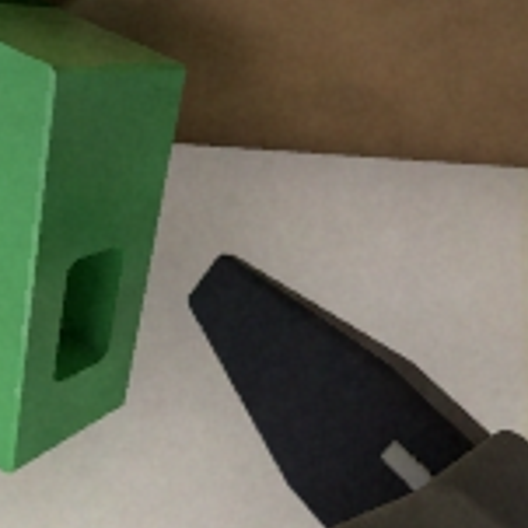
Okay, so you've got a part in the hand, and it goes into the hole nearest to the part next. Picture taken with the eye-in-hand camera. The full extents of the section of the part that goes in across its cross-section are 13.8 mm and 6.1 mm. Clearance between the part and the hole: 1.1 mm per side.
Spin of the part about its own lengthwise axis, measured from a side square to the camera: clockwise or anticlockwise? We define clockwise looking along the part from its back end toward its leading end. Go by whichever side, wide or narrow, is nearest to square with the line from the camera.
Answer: Anticlockwise

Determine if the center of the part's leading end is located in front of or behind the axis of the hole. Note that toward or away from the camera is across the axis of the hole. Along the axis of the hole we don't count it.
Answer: Behind

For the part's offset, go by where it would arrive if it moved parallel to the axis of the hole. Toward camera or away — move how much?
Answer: 7 mm toward the camera.

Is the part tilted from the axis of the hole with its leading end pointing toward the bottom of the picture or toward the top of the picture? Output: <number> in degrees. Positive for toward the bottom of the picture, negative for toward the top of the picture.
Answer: -17

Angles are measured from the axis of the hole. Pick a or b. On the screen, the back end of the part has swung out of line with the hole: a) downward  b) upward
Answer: a

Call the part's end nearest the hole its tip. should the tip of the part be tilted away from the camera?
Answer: no

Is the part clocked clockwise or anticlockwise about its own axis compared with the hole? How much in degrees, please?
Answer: 16° clockwise
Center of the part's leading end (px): [207, 275]
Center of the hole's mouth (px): [89, 314]
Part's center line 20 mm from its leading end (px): [315, 386]
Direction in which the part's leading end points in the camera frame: [-0.72, -0.65, 0.26]
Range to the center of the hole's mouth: 9.0 cm
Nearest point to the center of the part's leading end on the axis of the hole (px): [137, 339]
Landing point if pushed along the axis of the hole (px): [163, 253]
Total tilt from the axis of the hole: 17°
